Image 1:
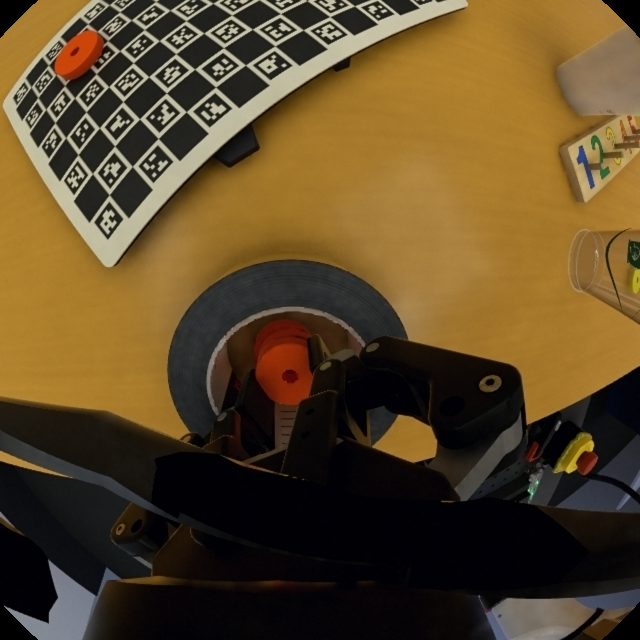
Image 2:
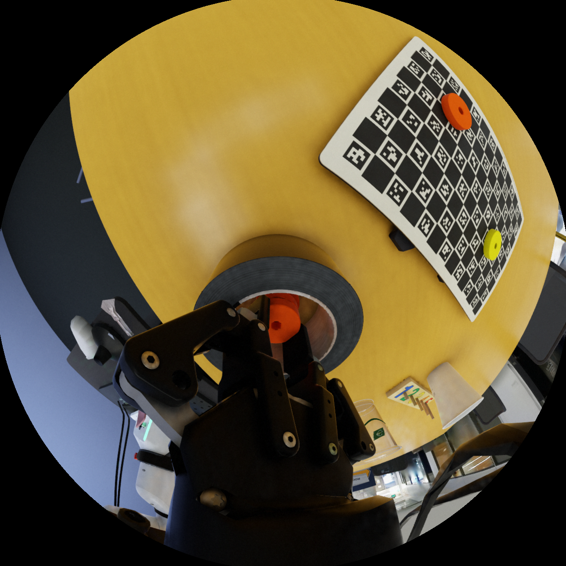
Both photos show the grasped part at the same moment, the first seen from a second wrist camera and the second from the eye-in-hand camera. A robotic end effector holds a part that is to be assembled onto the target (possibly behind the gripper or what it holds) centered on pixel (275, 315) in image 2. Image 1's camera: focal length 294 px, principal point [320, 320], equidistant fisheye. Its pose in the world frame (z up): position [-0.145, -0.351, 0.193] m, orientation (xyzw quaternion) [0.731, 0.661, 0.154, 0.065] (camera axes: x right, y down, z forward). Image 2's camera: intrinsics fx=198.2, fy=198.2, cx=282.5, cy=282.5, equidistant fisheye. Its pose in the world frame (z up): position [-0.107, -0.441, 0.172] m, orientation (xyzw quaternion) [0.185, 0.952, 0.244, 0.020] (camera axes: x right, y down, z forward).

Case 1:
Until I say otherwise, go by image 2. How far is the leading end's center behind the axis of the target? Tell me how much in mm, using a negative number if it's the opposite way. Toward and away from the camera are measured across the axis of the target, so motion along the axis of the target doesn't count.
-0.1
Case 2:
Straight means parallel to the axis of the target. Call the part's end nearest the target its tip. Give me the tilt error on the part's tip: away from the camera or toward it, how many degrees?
Away from the camera, 3°
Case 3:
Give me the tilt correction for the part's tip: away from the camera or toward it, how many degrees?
Toward the camera, 3°
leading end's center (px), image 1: [290, 367]
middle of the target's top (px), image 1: [290, 365]
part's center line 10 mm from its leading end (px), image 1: [290, 376]
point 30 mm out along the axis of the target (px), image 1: [293, 394]
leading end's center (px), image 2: [276, 317]
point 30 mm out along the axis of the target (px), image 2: [277, 343]
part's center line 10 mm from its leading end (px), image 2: [276, 325]
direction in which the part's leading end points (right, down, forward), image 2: [-0.04, -0.42, 0.91]
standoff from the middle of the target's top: 2.6 mm
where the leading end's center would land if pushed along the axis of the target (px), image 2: [276, 315]
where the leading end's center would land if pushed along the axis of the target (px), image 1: [290, 365]
